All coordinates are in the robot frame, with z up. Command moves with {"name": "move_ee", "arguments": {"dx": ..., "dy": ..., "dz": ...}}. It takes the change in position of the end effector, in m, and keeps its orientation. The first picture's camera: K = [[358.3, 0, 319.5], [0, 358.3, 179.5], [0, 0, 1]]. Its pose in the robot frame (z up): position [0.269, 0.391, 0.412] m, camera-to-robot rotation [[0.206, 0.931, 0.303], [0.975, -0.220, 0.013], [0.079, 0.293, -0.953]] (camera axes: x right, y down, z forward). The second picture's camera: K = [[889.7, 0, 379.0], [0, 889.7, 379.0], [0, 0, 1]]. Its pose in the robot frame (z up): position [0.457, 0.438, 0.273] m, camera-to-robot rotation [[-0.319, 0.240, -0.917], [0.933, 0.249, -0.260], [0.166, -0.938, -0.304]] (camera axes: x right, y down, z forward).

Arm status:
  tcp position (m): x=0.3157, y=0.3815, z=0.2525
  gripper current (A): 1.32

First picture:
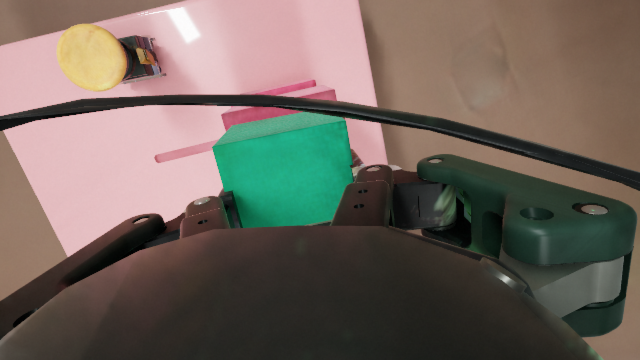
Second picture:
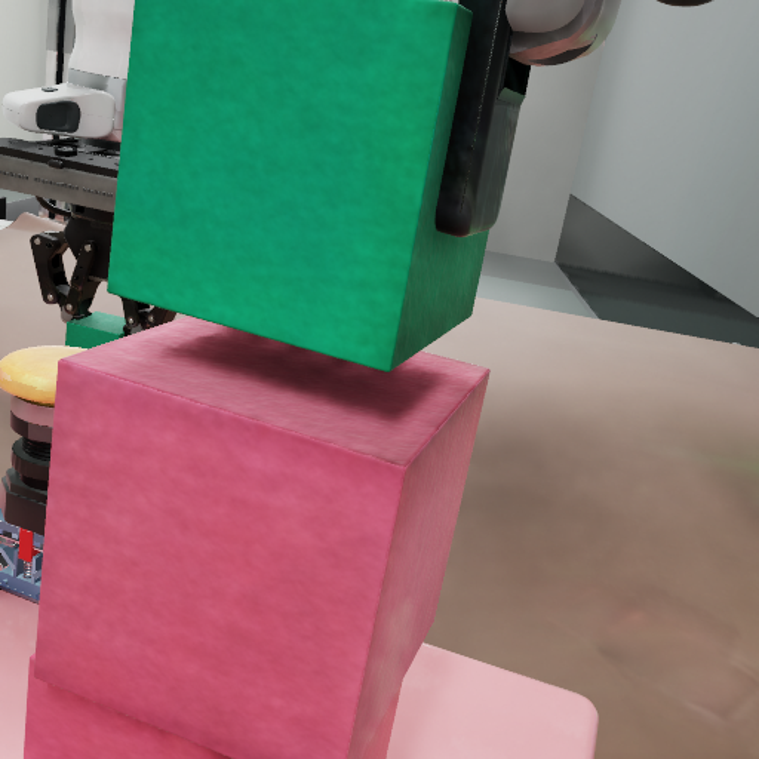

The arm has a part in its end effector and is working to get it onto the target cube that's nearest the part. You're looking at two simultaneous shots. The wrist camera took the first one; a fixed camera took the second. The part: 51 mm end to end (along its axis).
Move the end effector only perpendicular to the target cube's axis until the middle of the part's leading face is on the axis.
{"name": "move_ee", "arguments": {"dx": -0.0001, "dy": 0.0001, "dz": 0.0000}}

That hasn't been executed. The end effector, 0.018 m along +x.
{"name": "move_ee", "arguments": {"dx": 0.0180, "dy": 0.0000, "dz": 0.0000}}
